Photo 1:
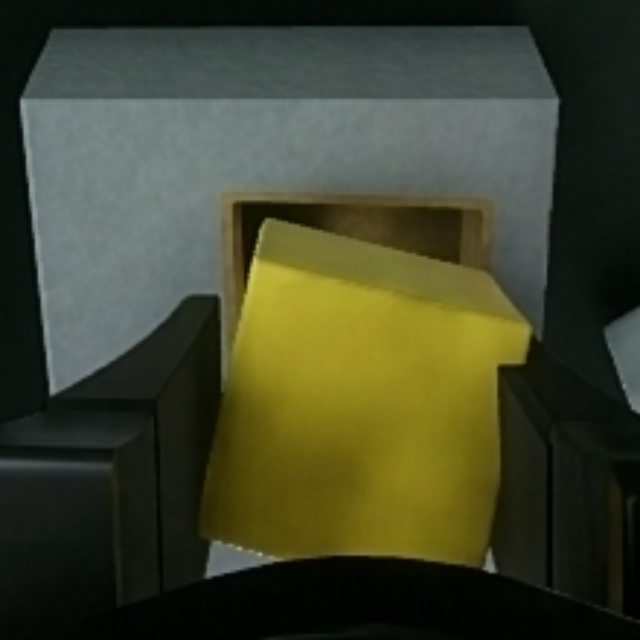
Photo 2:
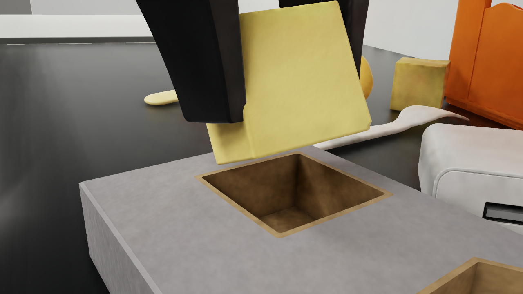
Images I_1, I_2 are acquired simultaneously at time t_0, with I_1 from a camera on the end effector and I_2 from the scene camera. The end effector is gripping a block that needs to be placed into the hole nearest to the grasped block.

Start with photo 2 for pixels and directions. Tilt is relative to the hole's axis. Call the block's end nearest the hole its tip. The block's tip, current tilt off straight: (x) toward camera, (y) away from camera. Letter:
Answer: x
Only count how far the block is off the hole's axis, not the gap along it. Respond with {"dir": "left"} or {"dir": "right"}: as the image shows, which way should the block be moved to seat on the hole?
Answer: {"dir": "right"}
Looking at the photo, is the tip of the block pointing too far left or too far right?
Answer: It's pointing too far right.
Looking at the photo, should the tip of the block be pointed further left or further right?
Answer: It should be pointed further left.
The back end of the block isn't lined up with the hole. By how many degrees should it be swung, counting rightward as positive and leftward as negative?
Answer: +16°
